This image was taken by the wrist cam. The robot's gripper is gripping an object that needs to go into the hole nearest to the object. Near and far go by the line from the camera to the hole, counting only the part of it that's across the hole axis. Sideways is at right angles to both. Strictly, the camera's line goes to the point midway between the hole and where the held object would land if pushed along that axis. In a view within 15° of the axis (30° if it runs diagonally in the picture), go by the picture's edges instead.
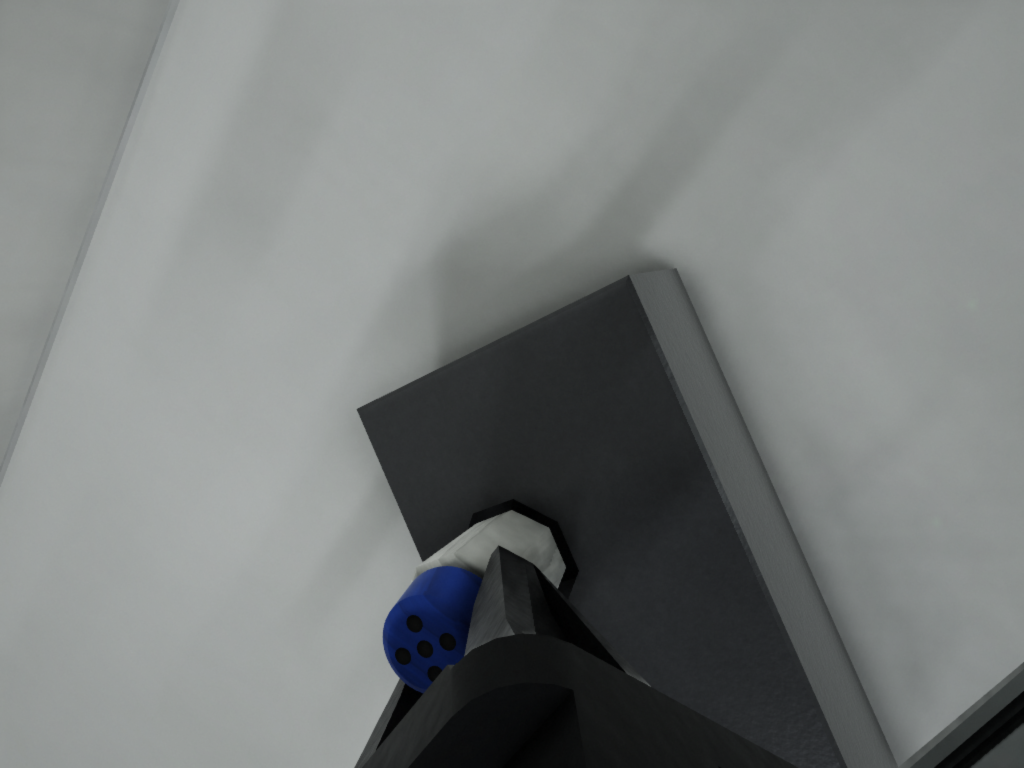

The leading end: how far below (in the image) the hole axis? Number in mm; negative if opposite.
0
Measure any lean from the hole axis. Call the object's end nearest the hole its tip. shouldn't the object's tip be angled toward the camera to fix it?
yes
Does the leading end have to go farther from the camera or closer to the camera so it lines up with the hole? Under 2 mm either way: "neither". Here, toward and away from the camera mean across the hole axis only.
farther
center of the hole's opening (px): (517, 562)
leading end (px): (515, 560)
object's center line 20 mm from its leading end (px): (482, 593)
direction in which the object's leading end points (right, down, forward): [0.33, -0.10, 0.94]
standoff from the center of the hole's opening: 4 mm
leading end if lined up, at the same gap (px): (509, 569)
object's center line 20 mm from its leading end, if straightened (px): (472, 598)
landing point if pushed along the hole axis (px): (523, 554)
